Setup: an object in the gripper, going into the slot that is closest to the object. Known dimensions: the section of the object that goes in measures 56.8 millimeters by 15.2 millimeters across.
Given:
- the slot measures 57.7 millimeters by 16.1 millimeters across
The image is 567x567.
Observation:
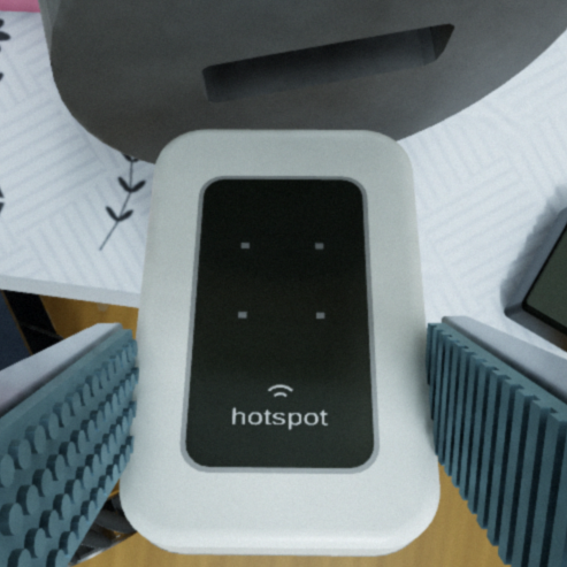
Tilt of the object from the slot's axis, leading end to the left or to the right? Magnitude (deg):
Right, 8 deg
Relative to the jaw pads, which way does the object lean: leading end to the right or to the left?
Right
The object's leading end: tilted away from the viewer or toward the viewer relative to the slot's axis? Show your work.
If it were straight, the object would be seen about 68° from end-on
It's seen about 45° from end-on
Its back end leans 68 - 45 = 23° toward the viewer, so its leading end points away from the viewer
Answer: Away
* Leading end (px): (283, 148)
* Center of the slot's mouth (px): (325, 65)
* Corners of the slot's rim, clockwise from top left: (198, 67), (458, 21), (437, 63), (205, 105)
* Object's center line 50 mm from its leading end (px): (281, 339)
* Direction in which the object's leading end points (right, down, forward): [0.01, -0.93, 0.36]
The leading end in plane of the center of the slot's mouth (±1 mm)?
No
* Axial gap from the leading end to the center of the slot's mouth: 16.3 mm
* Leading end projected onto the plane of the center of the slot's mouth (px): (270, 79)
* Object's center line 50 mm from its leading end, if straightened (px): (324, 359)
